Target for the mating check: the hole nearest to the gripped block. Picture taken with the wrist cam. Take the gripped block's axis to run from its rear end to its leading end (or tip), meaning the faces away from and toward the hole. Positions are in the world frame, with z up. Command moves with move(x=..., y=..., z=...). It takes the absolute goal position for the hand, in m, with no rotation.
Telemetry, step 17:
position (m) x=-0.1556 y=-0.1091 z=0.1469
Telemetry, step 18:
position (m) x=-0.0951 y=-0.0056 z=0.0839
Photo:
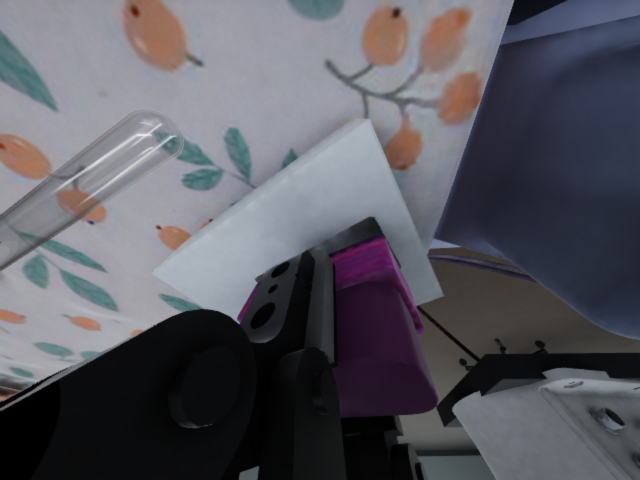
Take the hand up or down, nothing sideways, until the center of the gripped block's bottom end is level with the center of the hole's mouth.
move(x=-0.0951, y=-0.0056, z=0.0746)
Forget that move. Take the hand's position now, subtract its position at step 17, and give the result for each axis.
x=0.0605 y=0.1035 z=-0.0630
